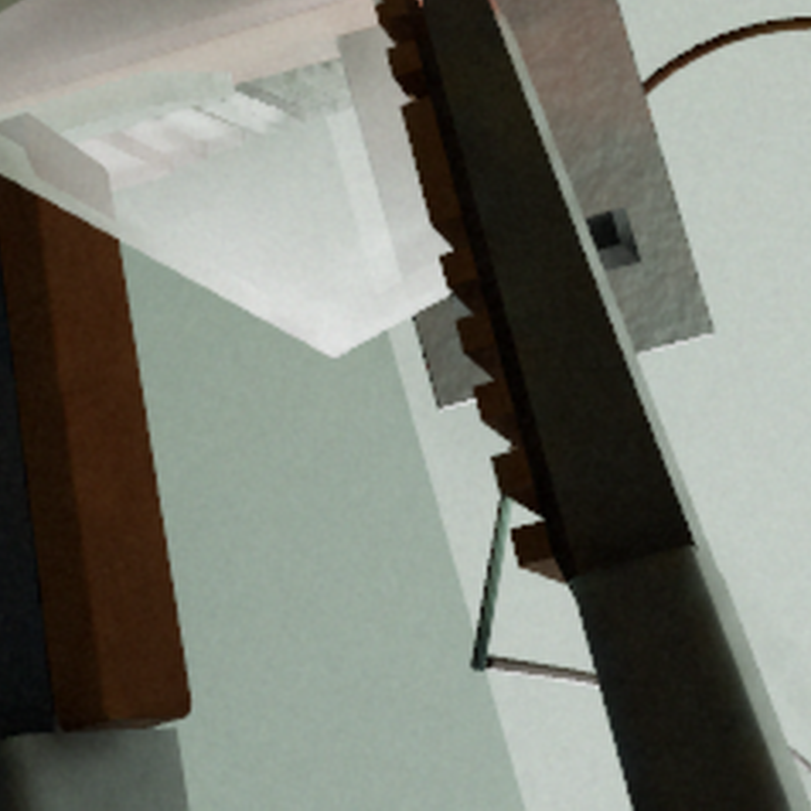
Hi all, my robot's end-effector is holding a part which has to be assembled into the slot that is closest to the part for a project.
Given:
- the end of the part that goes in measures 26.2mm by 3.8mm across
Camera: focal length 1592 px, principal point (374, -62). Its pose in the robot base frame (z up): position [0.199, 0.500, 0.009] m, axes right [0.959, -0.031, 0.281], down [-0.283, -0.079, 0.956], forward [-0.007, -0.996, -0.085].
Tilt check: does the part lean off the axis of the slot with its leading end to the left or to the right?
right
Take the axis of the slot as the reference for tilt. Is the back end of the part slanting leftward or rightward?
It slants leftward.
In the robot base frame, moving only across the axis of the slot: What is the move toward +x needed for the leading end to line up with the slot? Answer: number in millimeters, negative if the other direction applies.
+14.8
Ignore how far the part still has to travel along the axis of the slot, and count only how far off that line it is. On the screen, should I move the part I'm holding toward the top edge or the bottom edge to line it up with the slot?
bottom
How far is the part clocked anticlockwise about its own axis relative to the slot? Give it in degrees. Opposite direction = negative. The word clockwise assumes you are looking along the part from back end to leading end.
+13
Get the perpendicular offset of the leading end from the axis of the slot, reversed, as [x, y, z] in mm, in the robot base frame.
[14.8, 0.0, 13.9]
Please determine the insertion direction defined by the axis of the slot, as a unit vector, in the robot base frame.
[0.00, -1.00, 0.00]
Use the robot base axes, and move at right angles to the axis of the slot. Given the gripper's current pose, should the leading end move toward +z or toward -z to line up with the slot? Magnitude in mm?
+z, 13.9 mm
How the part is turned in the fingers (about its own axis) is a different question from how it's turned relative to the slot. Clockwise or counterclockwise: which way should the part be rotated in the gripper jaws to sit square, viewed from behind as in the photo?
Clockwise
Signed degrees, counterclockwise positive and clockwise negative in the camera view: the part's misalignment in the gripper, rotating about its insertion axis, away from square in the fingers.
12°
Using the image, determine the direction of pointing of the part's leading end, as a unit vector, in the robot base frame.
[0.13, -0.92, 0.36]
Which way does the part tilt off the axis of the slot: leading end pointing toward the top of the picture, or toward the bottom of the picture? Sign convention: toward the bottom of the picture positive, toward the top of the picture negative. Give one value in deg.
+18
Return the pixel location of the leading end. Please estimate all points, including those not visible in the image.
(434, 282)
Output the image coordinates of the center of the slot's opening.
(540, 260)
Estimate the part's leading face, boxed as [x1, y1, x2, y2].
[319, 207, 550, 358]
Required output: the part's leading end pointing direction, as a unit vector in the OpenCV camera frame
[0.26, 0.38, 0.89]
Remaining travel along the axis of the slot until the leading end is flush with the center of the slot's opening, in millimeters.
Unclear from nearly end-on: probably 80 to 108 mm. A side view would help.
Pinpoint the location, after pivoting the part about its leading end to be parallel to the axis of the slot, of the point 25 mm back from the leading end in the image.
(435, 320)
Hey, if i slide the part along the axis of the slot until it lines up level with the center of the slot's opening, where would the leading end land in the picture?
(430, 203)
